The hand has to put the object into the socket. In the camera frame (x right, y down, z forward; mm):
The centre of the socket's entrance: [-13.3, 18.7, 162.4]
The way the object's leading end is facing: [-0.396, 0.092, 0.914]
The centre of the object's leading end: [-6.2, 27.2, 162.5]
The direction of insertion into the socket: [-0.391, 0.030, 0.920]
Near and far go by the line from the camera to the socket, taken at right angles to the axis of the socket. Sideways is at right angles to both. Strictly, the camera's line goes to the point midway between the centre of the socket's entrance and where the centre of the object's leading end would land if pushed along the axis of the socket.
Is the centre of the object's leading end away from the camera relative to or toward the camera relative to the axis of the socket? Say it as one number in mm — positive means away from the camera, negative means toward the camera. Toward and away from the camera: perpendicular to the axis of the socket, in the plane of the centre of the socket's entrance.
9.0

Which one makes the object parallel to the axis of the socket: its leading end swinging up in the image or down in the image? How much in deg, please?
up, 4 deg

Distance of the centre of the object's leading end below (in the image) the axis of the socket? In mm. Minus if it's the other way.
6.0
